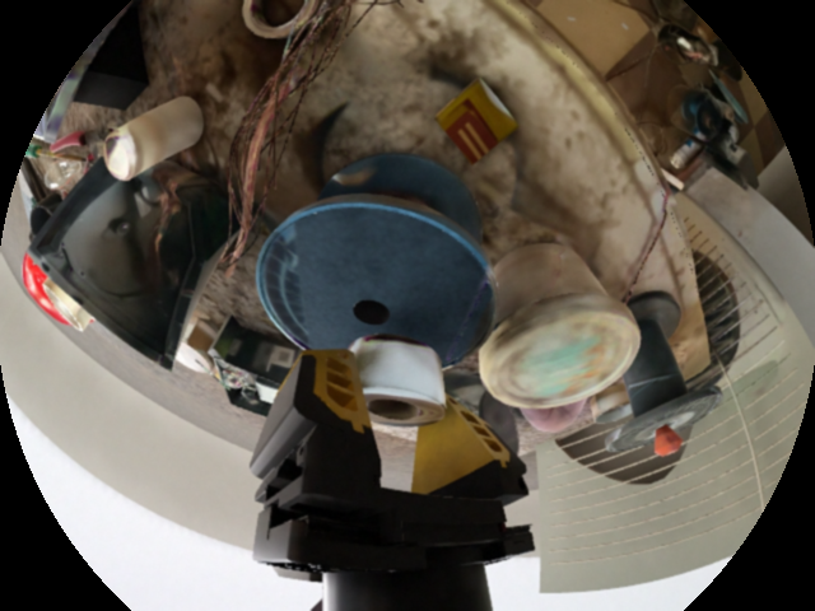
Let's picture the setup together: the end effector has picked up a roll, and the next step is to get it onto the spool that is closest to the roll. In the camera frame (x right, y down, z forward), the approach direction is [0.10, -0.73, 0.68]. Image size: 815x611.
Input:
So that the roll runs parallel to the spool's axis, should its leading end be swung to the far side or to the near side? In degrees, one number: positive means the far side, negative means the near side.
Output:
0
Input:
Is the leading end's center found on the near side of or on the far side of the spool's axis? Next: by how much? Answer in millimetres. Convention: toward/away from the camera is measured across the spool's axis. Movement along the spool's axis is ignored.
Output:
20.1 mm to the far side
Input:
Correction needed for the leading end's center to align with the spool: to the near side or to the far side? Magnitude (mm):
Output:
20.1 mm to the near side
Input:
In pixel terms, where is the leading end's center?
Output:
[393, 361]
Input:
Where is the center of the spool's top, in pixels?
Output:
[372, 313]
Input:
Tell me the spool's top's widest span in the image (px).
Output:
235
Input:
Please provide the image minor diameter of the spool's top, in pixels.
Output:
162
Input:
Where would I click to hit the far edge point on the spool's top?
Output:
[365, 370]
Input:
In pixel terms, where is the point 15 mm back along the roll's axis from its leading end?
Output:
[390, 385]
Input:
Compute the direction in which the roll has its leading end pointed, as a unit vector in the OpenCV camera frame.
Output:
[0.11, -0.73, 0.68]
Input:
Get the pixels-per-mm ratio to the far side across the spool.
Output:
1.2
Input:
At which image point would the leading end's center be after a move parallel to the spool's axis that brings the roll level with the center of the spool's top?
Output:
[397, 340]
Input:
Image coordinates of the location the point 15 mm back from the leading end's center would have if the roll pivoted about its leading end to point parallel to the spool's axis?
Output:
[390, 385]
